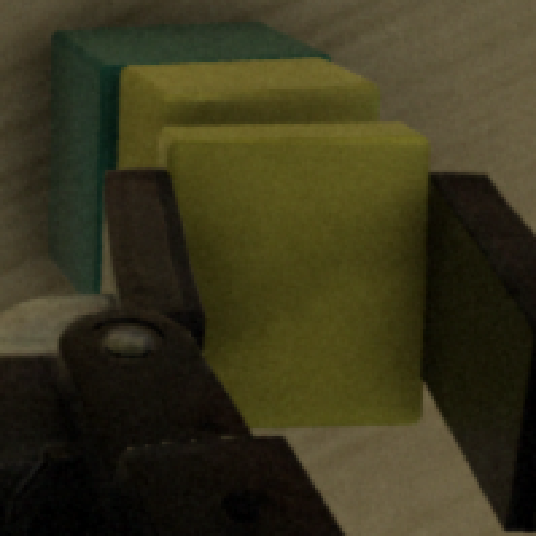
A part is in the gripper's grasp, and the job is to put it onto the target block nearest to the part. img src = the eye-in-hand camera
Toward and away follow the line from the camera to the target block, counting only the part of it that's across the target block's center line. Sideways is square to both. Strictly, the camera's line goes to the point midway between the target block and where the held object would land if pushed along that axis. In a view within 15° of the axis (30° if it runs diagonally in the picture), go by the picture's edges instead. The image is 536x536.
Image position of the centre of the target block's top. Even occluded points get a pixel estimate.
(268, 221)

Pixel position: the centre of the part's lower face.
(279, 261)

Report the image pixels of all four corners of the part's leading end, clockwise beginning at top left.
(157, 124), (405, 120), (397, 394), (157, 399)

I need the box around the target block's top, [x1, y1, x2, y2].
[152, 84, 385, 358]

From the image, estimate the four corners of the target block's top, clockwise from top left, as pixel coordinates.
(162, 95), (385, 84), (365, 337), (152, 358)

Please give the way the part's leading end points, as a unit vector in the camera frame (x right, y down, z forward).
[-0.03, -0.16, 0.99]

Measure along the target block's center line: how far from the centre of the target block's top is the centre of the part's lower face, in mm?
9 mm

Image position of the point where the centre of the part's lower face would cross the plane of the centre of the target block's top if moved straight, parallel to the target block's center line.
(248, 236)

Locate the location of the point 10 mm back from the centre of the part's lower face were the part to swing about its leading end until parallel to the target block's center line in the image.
(317, 293)

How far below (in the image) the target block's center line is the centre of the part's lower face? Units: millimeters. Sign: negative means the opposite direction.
3

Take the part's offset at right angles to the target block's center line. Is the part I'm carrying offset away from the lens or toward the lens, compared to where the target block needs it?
It's offset toward the lens.

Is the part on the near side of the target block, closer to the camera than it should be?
Yes

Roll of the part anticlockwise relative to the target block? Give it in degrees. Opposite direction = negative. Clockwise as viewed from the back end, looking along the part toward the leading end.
0.8

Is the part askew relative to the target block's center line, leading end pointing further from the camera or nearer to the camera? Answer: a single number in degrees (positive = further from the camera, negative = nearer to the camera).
14.0

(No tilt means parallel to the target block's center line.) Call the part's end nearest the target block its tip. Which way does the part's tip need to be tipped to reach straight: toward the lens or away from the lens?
Toward the lens, by 14.0°.
